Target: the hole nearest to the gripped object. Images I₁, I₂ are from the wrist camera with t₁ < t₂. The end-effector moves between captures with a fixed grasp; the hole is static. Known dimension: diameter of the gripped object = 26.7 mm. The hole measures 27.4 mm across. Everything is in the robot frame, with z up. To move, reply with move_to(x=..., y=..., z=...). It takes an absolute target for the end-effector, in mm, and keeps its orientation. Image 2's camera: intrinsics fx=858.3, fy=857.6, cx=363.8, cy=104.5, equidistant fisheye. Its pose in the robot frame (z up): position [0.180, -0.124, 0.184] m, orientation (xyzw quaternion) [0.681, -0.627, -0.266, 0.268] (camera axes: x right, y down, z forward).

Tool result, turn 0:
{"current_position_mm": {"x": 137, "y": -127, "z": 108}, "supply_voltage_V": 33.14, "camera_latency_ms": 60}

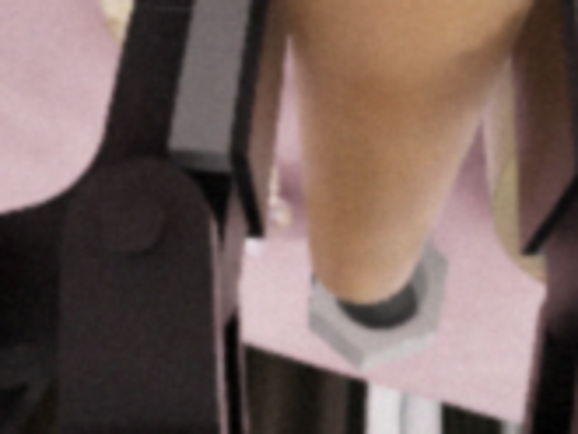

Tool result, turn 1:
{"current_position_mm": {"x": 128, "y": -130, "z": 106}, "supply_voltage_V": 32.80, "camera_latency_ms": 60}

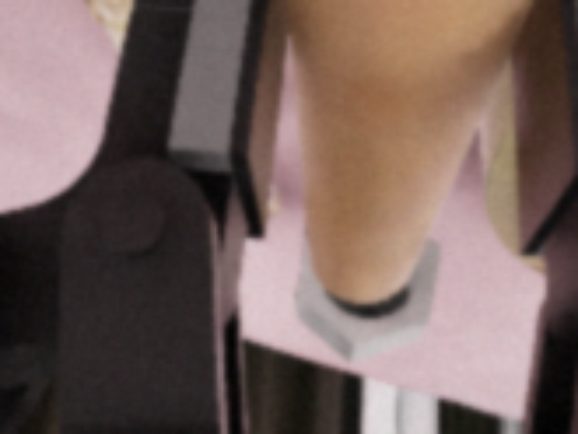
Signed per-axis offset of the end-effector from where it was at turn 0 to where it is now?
{"x": -9, "y": -3, "z": -2}
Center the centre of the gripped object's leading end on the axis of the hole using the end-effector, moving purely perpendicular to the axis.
move_to(x=129, y=-133, z=104)
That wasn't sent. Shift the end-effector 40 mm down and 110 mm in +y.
move_to(x=128, y=-20, z=66)
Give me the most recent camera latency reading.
60 ms
